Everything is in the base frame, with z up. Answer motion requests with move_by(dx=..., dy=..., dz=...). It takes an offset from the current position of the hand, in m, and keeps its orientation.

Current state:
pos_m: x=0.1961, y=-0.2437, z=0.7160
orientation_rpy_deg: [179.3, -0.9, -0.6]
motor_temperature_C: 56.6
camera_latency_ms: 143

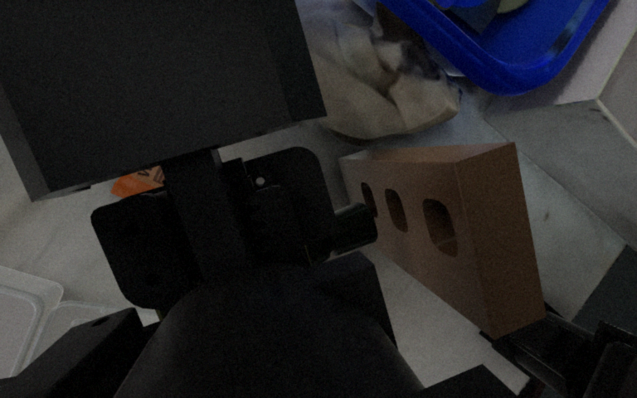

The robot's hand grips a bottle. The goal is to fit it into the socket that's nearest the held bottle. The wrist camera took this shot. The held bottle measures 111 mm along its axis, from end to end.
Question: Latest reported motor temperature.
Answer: 56.6 C
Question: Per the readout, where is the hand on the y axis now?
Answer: -0.2437
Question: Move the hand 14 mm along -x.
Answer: move_by(dx=-0.0140, dy=0.0000, dz=0.0000)
